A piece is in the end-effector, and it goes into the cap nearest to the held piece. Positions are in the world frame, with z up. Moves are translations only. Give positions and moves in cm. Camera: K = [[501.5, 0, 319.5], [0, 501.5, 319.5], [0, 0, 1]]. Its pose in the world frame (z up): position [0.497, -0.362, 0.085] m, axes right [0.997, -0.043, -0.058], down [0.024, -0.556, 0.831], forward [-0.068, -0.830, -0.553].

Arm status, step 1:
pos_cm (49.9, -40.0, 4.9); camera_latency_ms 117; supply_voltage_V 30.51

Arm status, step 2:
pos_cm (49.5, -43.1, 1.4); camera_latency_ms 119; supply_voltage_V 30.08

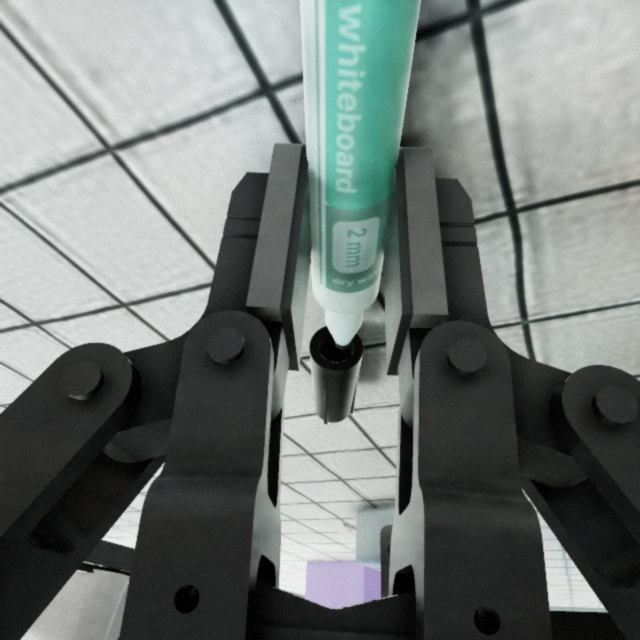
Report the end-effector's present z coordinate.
1.4 cm

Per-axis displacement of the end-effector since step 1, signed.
(-0.4, -3.1, -3.5)
